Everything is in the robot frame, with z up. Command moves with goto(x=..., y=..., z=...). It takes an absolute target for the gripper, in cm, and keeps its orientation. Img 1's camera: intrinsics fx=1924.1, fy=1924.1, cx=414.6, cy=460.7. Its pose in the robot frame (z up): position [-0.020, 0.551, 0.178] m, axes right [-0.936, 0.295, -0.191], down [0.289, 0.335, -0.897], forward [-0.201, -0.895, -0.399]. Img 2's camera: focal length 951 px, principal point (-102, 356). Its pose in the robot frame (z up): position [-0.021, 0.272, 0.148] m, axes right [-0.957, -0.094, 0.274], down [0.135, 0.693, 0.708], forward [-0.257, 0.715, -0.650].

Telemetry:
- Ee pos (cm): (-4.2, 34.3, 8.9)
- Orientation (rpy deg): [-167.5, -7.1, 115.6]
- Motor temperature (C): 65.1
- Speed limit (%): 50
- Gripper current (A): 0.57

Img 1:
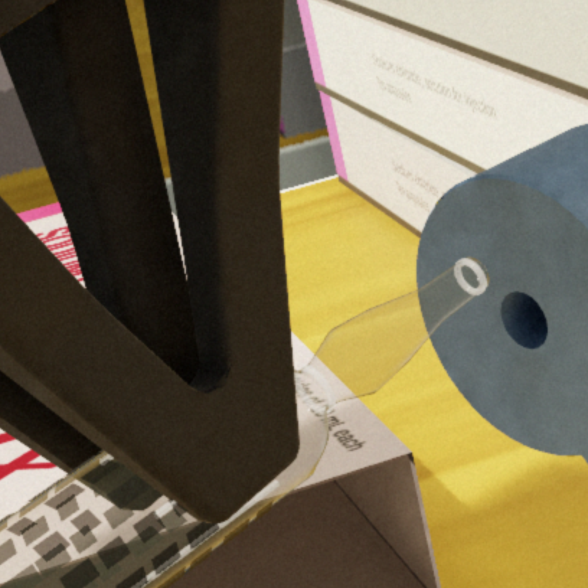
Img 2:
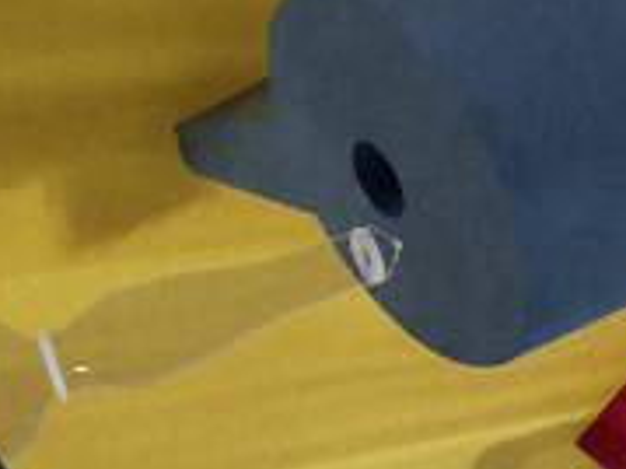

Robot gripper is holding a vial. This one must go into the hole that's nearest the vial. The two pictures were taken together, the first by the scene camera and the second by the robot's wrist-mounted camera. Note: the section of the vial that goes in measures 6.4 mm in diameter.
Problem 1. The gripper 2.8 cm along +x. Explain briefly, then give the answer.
Now at (-4.2, 34.3, 8.9)
Move by (2.8, 0.0, 0.0)
x: -4.2 + 2.8 = -1.4
y: 34.3 + 0.0 = 34.3
z: 8.9 + 0.0 = 8.9
Answer: goto(x=-1.4, y=34.3, z=8.9)
